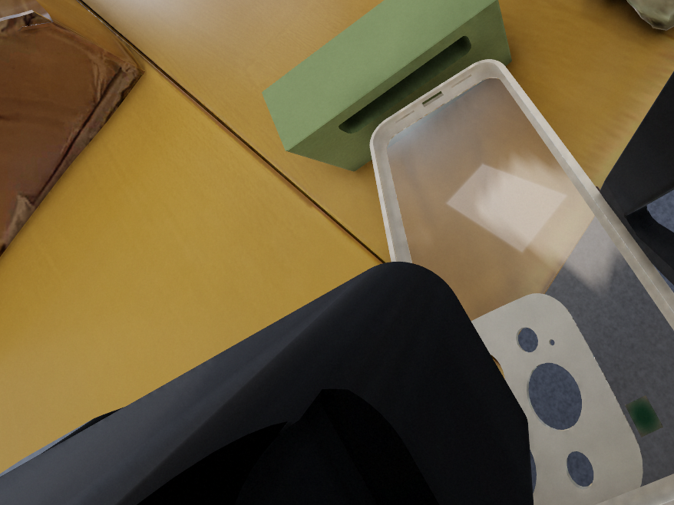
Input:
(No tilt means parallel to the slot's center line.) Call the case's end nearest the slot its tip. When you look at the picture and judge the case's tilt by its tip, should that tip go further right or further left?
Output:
The tip should go further left.

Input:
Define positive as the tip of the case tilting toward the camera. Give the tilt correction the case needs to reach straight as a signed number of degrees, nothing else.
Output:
20

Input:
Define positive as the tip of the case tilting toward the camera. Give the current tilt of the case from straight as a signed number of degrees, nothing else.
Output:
-20

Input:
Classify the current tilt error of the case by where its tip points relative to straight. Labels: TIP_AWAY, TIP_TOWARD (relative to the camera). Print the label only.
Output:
TIP_AWAY

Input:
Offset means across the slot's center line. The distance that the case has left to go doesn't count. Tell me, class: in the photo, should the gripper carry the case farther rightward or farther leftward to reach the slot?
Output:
It should carry it farther leftward.

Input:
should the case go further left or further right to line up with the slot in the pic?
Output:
further left

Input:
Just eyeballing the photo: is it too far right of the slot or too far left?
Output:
It's too far right.
